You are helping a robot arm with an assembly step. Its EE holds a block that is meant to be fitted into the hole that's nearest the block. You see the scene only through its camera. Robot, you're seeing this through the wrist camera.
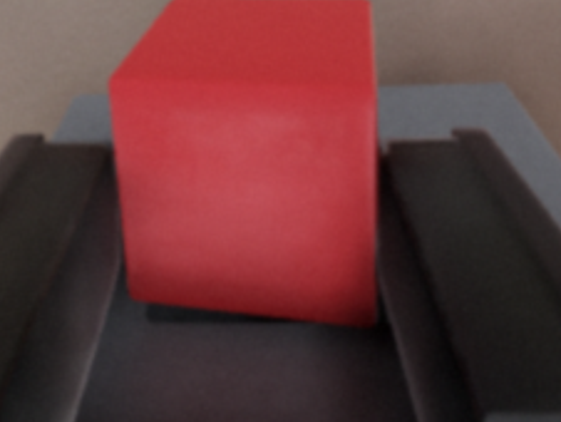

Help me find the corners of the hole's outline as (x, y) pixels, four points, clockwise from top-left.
(175, 163), (371, 158), (417, 322), (144, 323)
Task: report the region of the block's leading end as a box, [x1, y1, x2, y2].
[126, 166, 378, 334]
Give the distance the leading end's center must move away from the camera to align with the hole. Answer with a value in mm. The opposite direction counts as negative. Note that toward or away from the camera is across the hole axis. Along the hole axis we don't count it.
2
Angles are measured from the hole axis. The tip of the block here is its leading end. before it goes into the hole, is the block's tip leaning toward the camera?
yes
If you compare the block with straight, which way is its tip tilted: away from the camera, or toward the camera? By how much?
Toward the camera, 2 degrees
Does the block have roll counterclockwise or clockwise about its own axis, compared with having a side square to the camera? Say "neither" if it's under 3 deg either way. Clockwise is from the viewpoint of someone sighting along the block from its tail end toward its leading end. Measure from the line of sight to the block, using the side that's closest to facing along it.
clockwise
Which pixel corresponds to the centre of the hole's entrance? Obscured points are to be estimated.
(274, 228)
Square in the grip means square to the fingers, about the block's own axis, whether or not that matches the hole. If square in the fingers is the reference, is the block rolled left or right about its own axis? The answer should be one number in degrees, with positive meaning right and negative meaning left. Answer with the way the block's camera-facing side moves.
-8
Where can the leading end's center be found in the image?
(263, 234)
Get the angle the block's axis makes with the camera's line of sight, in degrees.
53 deg
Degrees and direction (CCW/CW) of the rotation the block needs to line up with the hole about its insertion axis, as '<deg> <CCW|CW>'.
8 CCW
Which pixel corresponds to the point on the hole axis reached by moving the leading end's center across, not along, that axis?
(274, 224)
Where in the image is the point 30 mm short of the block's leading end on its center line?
(255, 61)
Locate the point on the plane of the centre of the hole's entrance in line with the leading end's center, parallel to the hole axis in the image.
(264, 238)
